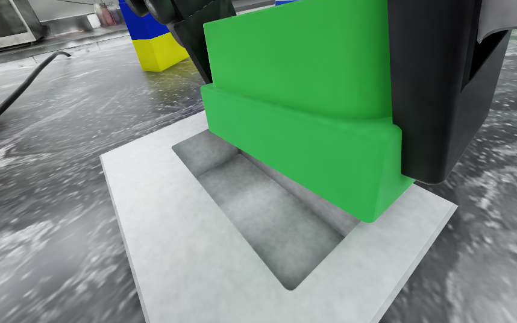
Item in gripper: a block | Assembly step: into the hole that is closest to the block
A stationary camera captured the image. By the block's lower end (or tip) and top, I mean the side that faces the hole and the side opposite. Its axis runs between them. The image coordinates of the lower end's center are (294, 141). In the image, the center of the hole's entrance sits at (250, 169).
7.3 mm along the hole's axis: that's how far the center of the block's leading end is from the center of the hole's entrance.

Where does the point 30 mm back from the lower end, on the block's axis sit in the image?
(292, 43)
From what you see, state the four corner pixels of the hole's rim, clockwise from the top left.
(170, 146), (234, 116), (377, 203), (289, 294)
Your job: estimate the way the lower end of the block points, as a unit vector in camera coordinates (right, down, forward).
[0.14, 0.90, 0.41]
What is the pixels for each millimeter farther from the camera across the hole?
2.1
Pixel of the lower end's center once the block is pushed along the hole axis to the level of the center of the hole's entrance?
(293, 157)
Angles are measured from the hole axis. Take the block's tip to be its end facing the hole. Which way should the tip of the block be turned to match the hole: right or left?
Left
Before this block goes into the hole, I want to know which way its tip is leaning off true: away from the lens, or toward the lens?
Toward the lens
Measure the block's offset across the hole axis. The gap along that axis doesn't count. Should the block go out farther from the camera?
No
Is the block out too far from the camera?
Yes
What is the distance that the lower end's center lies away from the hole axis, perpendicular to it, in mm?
15 mm
